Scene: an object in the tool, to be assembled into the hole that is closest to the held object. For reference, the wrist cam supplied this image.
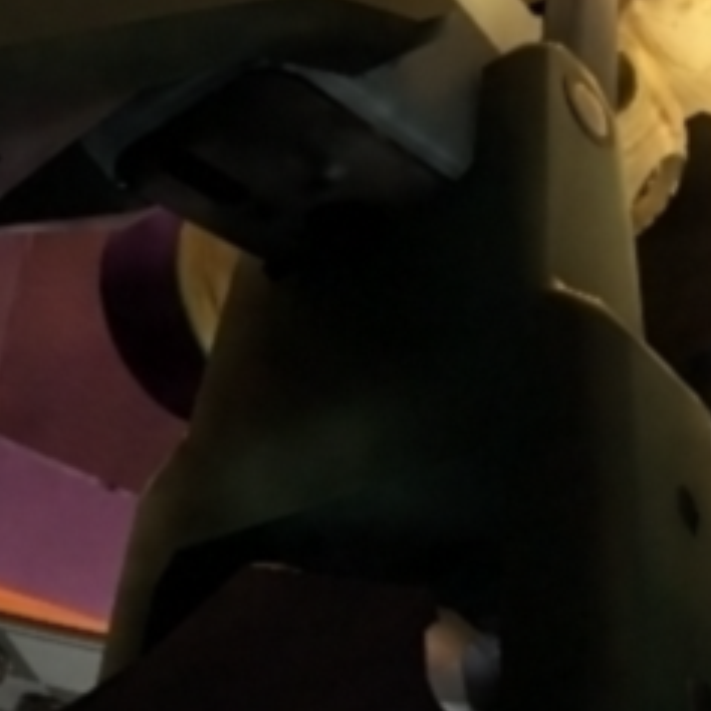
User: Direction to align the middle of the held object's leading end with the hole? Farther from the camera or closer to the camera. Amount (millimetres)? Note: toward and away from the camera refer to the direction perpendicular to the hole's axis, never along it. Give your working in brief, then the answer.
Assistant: Leading end at (261, 312), hole at (202, 315)
Gap along the axis ≈ 13.9 mm
Pushed straight in, it lands at (191, 351)
Its miss has a component of 27.9 px closer to the camera
Scale that way ≈ 4.95 px/mm
Offset = 27.9 / 4.95 = 5.6 mm
Answer: Farther, 5.6 mm
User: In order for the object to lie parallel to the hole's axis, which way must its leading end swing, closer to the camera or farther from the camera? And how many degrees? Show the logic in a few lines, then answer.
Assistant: If it were straight, the object would be seen about 52° from end-on
It's seen about 56° from end-on
Its back end leans 56 - 52 = 4° farther from the camera, so its leading end points closer to the camera
Answer: Farther, 4 deg
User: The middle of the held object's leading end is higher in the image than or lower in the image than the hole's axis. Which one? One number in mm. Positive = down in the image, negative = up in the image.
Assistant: 3.5
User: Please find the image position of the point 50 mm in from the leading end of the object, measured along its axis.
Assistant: (612, 113)
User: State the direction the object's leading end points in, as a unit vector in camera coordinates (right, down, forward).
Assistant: [-0.83, 0.47, 0.31]
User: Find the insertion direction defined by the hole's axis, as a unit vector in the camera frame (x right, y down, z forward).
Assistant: [-0.81, 0.45, 0.38]
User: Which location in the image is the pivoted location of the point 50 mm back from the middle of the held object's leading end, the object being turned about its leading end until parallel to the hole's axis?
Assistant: (606, 119)
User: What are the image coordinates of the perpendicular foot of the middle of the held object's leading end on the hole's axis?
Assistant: (271, 274)
